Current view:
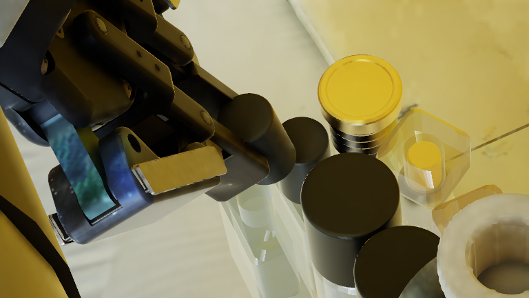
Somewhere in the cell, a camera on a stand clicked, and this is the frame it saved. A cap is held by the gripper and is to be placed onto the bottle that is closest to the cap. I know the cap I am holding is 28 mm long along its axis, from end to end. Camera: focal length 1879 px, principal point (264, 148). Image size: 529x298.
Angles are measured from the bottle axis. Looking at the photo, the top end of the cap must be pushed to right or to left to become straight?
right
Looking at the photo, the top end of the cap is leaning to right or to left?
left
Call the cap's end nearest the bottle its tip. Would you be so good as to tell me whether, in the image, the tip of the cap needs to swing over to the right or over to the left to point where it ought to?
It needs to swing 11° over to the left.
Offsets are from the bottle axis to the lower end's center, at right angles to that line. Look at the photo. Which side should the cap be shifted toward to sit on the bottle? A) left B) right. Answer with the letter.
A
